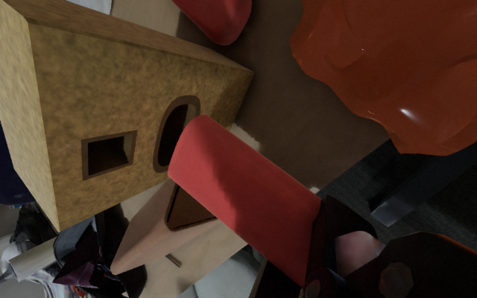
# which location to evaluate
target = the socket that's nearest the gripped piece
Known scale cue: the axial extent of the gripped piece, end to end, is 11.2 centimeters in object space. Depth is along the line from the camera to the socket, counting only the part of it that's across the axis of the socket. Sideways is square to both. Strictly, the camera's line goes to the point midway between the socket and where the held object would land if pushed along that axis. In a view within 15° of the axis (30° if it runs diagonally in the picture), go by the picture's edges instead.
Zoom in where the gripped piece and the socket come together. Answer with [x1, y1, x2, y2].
[100, 0, 370, 270]
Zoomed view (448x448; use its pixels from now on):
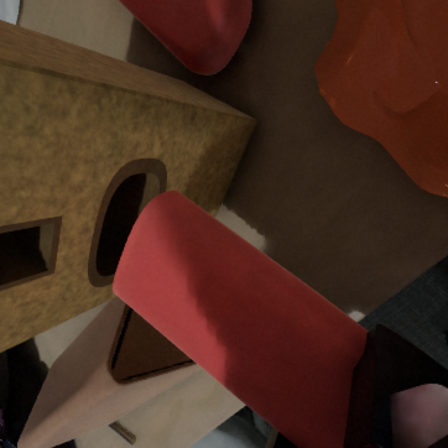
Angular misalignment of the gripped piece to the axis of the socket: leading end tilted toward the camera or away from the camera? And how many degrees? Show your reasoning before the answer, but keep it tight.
If it were straight, the gripped piece would be seen about 60° from end-on
It's seen about 67° from end-on
Its back end leans 67 - 60 = 7° away from the camera, so its leading end points toward the camera
Answer: Toward, 7°
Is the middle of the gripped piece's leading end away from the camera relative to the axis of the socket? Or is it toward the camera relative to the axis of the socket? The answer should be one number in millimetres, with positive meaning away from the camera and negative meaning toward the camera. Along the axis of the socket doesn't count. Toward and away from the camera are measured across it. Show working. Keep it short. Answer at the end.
Leading end at [146, 245], socket at [128, 228]
Gap along the axis ≈ 12.1 mm
Pushed straight in, it lands at [120, 224]
Its miss has a component of 7.7 px toward the camera
Scale that way ≈ 1.78 px/mm
Offset = 7.7 / 1.78 = 4.3 mm
Answer: -4.3
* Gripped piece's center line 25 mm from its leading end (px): [207, 293]
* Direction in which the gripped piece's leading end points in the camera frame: [-0.79, -0.58, 0.18]
